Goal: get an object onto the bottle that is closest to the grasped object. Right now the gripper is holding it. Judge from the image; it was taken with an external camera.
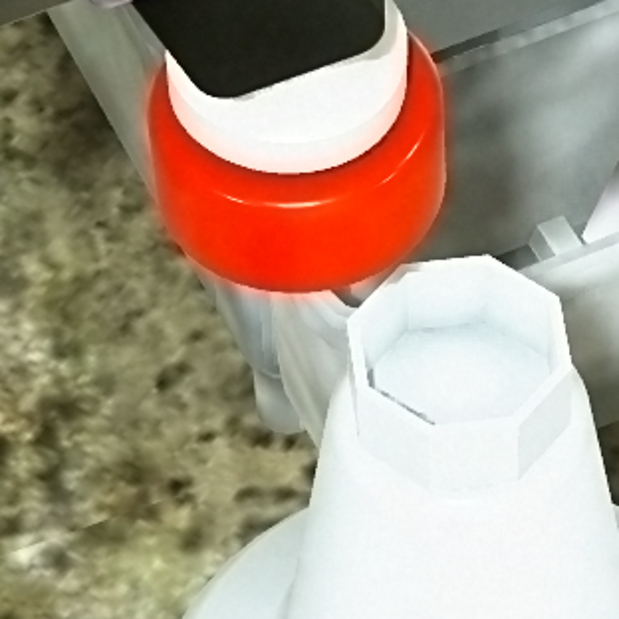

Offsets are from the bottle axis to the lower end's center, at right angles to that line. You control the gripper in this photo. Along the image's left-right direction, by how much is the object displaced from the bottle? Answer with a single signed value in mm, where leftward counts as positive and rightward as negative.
+17.8 mm
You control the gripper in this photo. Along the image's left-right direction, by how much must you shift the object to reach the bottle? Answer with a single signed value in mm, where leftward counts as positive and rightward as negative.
-17.8 mm
